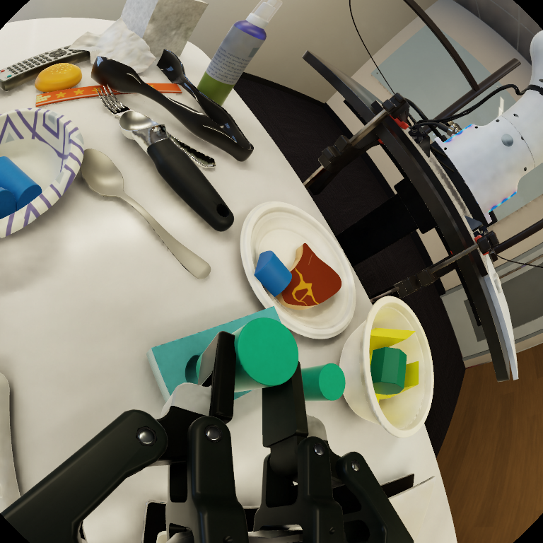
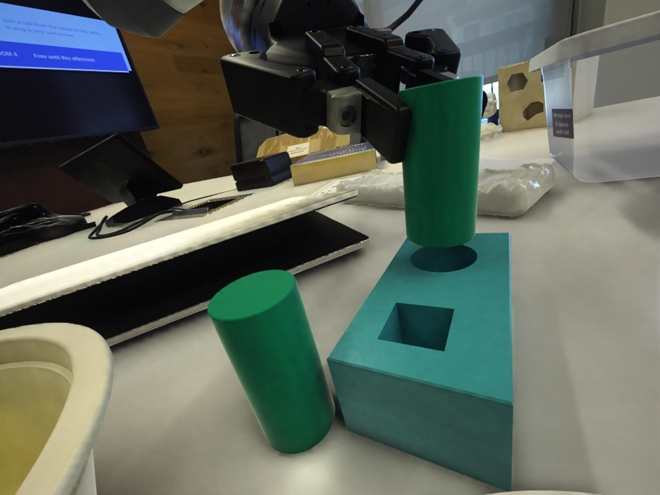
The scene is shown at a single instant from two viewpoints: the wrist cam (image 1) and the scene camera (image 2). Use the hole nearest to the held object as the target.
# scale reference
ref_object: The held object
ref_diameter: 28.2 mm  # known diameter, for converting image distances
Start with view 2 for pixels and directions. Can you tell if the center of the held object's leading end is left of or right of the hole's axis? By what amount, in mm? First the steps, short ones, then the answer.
Leading end at (439, 233), hole at (442, 256)
Gap along the axis ≈ 12.9 mm
Pushed straight in, it lands at (441, 259)
Its miss has a component of 0.7 px left
Scale that way ≈ 2.33 px/mm
Offset = 0.7 / 2.33 = 0.3 mm
=> Left, 0.3 mm
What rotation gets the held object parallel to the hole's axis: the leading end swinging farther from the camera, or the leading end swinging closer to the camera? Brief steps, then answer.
If it were straight, the held object would be seen about 67° from end-on
It's seen about 66° from end-on
Its back end leans 67 - 66 = 1° closer to the camera, so its leading end points farther from the camera
=> Closer
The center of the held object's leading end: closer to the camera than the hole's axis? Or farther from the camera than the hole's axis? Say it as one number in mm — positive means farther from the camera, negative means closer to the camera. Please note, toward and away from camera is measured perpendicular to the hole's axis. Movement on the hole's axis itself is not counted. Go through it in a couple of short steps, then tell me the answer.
View 2: leading end at (439, 233), hole at (442, 256)
View 1: leading end at (218, 370), hole at (207, 374)
Let g be the gap along the axis, d the offset away from view 2's camera, and s the offset to the right in view 2
s ≈ -0.3 mm
In view 2 it looks 10.1 mm out along the axis: 0.89 g + 0.45 d = 10.1
In view 1 it looks 7.0 mm out along the axis: 0.33 g - 0.85 d - 0.42 s = 7.0
Solving: g = 12.9 mm, d = -3.1 mm
=> -3.1
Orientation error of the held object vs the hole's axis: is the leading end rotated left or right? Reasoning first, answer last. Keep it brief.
Leading end at (439, 233)
50 mm back along its center line: (438, 109)
If it were straight, that would be at (429, 111)
The difference has a component of 9.9 px right
At about 2.94 px/mm, that's 9.9 / 2.94 = 3.4 mm
Its back end leans asin(3.4 / 50) = 4° that way, so its leading end points left
=> Left
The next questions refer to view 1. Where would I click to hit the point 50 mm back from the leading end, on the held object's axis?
(260, 354)
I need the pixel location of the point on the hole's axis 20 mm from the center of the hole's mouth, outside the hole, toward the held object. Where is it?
(218, 372)
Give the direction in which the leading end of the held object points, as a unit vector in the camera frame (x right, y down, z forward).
[-0.52, 0.46, 0.71]
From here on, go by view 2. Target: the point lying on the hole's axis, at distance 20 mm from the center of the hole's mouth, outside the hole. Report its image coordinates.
(438, 216)
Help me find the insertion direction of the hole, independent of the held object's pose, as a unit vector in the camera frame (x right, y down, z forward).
[0.22, 0.90, 0.37]
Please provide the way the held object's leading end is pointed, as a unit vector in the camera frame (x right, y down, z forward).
[0.16, 0.89, 0.42]
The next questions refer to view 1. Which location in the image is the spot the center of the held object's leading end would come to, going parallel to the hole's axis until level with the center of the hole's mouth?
(211, 371)
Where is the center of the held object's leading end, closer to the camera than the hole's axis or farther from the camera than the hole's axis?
Farther
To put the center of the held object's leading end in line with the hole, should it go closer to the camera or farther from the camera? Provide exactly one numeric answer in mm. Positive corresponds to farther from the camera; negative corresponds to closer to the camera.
-3.0
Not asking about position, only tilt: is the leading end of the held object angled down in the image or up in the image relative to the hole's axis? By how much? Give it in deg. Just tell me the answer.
Down, 4°
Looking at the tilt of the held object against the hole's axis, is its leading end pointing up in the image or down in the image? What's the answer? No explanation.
Down
